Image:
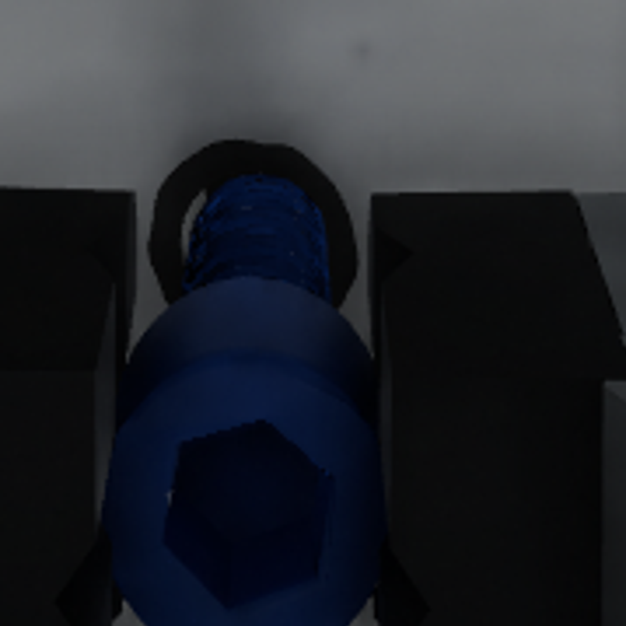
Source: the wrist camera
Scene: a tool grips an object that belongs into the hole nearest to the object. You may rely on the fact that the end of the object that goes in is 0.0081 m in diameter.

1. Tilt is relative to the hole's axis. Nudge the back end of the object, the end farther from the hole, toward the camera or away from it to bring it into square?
Away from it
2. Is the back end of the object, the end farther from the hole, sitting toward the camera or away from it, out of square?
Toward the camera
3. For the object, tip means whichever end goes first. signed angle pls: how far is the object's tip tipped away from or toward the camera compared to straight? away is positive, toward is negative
+6°
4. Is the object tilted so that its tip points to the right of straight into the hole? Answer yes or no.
no
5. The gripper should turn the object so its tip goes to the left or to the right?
So the tip goes to the right.
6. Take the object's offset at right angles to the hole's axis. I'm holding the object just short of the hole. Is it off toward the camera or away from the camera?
It's off toward the camera.
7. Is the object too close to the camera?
Yes.
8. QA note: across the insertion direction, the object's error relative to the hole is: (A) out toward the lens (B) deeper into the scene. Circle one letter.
A
